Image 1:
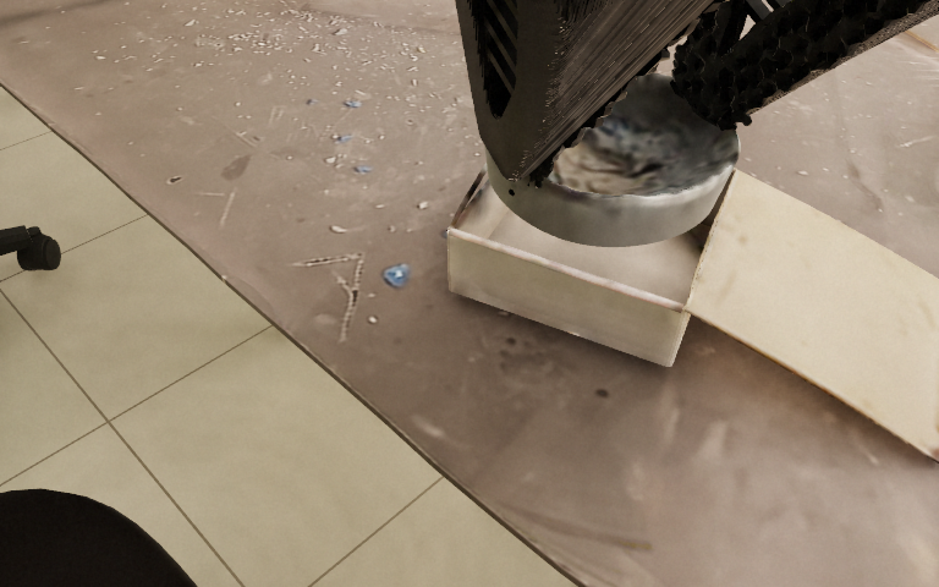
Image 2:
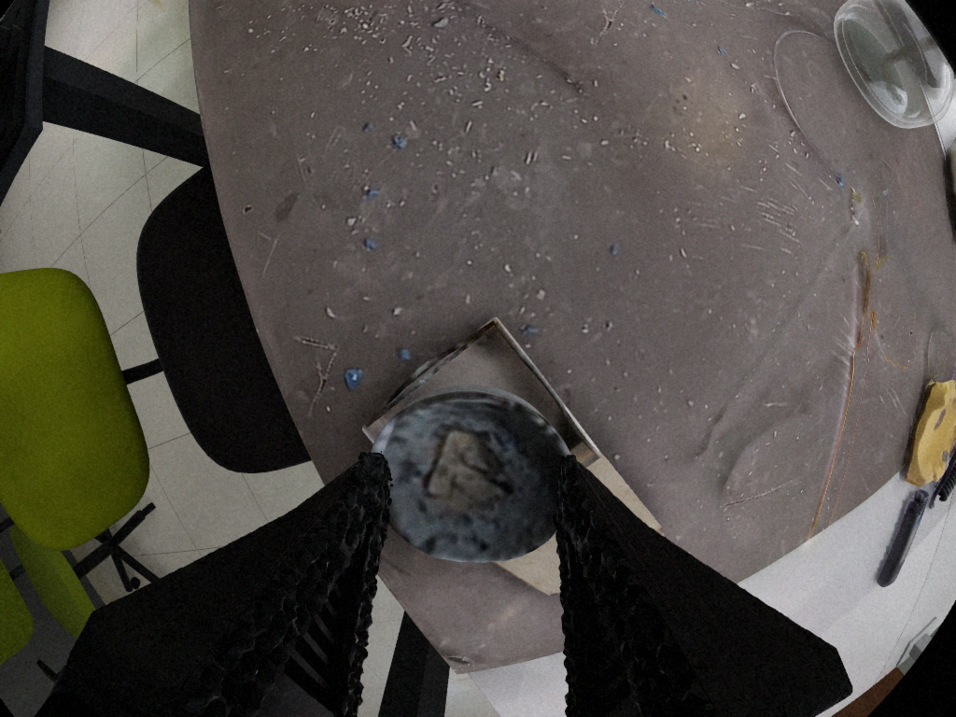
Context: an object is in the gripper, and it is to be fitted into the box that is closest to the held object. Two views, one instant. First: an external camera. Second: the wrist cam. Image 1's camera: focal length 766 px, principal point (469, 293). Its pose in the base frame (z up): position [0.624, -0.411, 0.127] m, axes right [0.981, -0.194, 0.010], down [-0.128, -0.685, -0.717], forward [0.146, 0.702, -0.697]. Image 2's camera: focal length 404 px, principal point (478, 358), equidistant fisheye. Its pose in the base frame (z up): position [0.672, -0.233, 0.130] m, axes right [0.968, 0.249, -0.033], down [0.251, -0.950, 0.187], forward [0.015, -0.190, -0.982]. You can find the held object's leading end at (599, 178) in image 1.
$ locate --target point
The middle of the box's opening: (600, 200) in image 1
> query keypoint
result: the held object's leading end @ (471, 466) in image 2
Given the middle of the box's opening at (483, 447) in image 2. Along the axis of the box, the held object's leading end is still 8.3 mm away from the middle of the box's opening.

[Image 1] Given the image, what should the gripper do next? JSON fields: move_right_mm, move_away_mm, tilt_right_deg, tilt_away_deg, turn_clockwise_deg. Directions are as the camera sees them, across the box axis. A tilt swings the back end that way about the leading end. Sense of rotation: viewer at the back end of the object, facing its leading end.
{"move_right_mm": 0.9, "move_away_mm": 3.7, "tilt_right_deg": -1, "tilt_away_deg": 0, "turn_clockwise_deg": 0}
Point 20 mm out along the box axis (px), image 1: (613, 123)
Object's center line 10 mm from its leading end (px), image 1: (607, 139)
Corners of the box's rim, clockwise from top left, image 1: (536, 120), (737, 172), (684, 305), (450, 230)
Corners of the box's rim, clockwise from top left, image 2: (364, 429), (495, 324), (600, 459), (472, 544)
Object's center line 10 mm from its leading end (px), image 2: (470, 484)
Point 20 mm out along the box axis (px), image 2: (481, 478)
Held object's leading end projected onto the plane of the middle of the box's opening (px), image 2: (472, 454)
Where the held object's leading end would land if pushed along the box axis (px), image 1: (595, 209)
